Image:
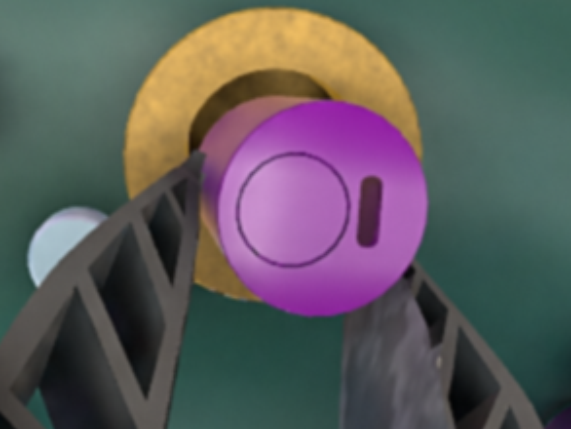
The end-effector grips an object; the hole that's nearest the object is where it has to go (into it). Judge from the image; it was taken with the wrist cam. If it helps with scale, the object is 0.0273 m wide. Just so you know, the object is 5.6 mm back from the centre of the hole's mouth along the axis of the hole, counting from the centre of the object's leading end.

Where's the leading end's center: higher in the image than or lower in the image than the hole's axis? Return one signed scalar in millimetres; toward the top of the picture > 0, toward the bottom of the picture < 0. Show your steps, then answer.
Leading end at (275, 179), hole at (275, 160)
Gap along the axis ≈ 5.6 mm
Pushed straight in, it lands at (273, 173)
Its miss has a component of 12.9 px toward the bottom of the picture
Scale that way ≈ 5.74 px/mm
Offset = 12.9 / 5.74 = 2.2 mm
Answer: -2.2

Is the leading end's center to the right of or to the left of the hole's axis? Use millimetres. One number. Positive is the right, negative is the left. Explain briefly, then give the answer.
Leading end at (275, 179), hole at (275, 160)
Gap along the axis ≈ 5.6 mm
Pushed straight in, it lands at (273, 173)
Its miss has a component of 2.4 px to the left
Scale that way ≈ 5.81 px/mm
Offset = 2.4 / 5.81 = 0.4 mm
Answer: -0.4

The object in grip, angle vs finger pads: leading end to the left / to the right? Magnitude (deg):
0°

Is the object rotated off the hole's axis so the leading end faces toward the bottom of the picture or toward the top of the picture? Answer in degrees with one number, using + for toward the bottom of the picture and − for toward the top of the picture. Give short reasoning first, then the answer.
Leading end at (275, 179)
30 mm back along its center line: (327, 211)
If it were straight, that would be at (294, 224)
The difference has a component of 12.0 px toward the top of the picture
At about 7.89 px/mm, that's 12.0 / 7.89 = 1.5 mm
Its back end leans asin(1.5 / 30) = 3° that way, so its leading end points toward the bottom of the picture
Answer: +3

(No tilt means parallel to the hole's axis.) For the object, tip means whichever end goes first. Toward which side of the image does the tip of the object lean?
Left
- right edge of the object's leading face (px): (354, 176)
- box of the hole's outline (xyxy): [184, 68, 364, 248]
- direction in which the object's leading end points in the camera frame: [-0.23, -0.16, 0.96]
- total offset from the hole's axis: 2.3 mm
